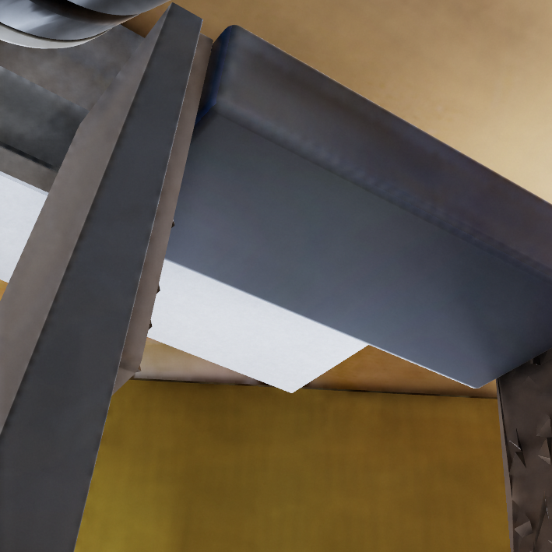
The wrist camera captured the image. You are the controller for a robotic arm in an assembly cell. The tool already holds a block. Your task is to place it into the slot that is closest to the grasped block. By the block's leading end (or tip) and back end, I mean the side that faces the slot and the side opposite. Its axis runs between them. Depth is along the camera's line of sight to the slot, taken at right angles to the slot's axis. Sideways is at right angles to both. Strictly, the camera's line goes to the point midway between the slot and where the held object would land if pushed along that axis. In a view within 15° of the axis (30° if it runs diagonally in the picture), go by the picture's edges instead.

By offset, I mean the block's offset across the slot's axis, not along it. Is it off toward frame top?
No
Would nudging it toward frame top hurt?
No
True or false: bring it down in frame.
False
